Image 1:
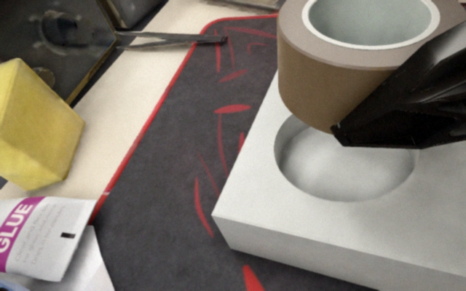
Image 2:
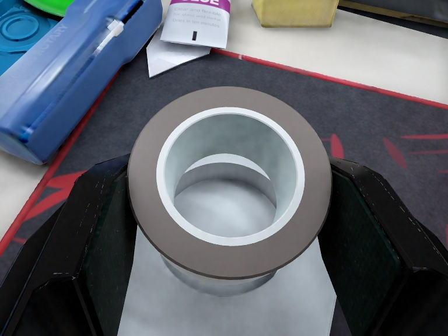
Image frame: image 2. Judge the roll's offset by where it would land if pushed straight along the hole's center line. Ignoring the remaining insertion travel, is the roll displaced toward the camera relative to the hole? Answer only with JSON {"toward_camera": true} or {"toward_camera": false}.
{"toward_camera": true}
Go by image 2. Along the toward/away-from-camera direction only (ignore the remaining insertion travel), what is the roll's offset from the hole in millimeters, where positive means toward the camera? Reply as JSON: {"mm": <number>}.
{"mm": 4}
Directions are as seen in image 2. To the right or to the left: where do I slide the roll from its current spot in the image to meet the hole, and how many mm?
To the right, 1 mm
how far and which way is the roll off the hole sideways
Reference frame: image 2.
1 mm left
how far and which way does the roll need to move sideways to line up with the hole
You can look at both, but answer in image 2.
1 mm right
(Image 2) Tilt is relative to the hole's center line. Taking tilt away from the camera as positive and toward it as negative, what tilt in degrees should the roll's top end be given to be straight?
+7°
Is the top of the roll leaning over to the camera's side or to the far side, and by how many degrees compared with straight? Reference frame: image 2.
To the camera's side, 7 degrees.
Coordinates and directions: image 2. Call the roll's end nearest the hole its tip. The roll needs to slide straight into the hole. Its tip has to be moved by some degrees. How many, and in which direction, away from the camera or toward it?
7 degrees, toward the camera.
